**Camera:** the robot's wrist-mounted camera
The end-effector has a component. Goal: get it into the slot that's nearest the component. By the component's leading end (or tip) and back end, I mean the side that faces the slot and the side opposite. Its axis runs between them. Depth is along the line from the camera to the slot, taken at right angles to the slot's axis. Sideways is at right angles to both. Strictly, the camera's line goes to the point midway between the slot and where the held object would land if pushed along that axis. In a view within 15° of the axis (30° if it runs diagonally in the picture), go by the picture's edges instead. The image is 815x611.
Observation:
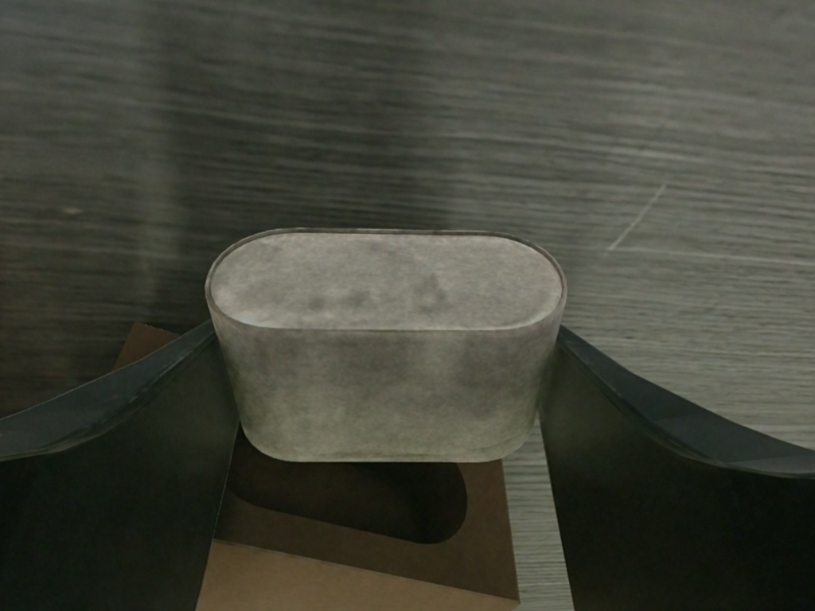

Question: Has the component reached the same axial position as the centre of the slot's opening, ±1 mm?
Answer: No
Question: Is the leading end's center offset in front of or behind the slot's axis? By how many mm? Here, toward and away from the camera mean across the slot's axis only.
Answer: Behind, 0.7 mm
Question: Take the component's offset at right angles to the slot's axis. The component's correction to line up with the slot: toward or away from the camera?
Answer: Toward
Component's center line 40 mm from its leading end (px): (387, 286)
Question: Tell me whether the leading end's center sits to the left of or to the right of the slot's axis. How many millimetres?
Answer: Left, 1.0 mm
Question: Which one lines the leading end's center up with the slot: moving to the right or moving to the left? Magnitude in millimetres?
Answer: Right, 1.0 mm
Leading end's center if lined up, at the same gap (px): (390, 412)
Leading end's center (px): (388, 408)
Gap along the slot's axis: 27.1 mm
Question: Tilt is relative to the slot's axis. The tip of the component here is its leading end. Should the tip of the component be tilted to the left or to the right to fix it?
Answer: The tip should be tilted to the left.
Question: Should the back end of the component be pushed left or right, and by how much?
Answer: Right, 22°
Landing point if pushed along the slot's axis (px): (347, 462)
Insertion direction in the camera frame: [-0.44, 0.65, 0.62]
